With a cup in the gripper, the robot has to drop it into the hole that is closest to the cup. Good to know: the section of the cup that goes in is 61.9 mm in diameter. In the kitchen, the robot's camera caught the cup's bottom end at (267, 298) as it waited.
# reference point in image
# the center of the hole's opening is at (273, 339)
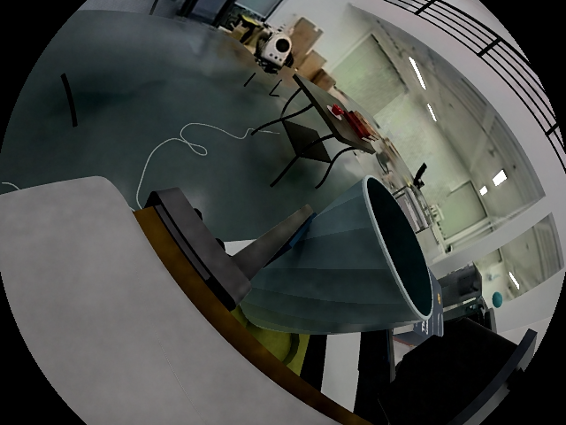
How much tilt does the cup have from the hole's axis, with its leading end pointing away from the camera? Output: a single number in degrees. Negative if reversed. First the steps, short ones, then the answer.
Leading end at (267, 298)
50 mm back along its center line: (306, 285)
If it were straight, that would be at (304, 288)
The difference has a component of 3.3 px away from the camera
At about 1.03 px/mm, that's 3.3 / 1.03 = 3.2 mm
Its back end leans asin(3.2 / 50) = 4° that way, so its leading end points towards the camera
=> -4
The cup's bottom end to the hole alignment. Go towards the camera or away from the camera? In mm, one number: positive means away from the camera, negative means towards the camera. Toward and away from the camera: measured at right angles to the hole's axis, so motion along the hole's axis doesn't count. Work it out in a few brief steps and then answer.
Leading end at (267, 298), hole at (273, 339)
Gap along the axis ≈ 13.9 mm
Pushed straight in, it lands at (259, 299)
Its miss has a component of 10.3 px towards the camera
Scale that way ≈ 0.9 px/mm
Offset = 10.3 / 0.9 = 11.4 mm
=> 11.4
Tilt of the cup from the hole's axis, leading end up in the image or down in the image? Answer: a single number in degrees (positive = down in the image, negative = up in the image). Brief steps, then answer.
Leading end at (267, 298)
50 mm back along its center line: (306, 285)
If it were straight, that would be at (304, 288)
The difference has a component of 2.9 px up in the image
At about 1.35 px/mm, that's 2.9 / 1.35 = 2.1 mm
Its back end leans asin(2.1 / 50) = 2° that way, so its leading end points down in the image
=> 2
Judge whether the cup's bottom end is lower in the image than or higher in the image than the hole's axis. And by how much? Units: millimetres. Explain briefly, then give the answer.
Leading end at (267, 298), hole at (273, 339)
Gap along the axis ≈ 13.9 mm
Pushed straight in, it lands at (259, 299)
Its miss has a component of 40.7 px up in the image
Scale that way ≈ 1.01 px/mm
Offset = 40.7 / 1.01 = 40.3 mm
=> 40.3 mm higher
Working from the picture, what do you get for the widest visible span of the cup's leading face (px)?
63
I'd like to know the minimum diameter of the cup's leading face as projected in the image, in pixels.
52
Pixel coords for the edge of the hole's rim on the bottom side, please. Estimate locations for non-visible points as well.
(276, 370)
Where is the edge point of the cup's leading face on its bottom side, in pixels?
(271, 329)
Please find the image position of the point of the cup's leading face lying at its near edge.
(238, 297)
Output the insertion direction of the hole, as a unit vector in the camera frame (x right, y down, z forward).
[-0.58, 0.46, 0.67]
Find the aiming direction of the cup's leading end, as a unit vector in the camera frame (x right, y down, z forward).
[-0.63, 0.48, 0.61]
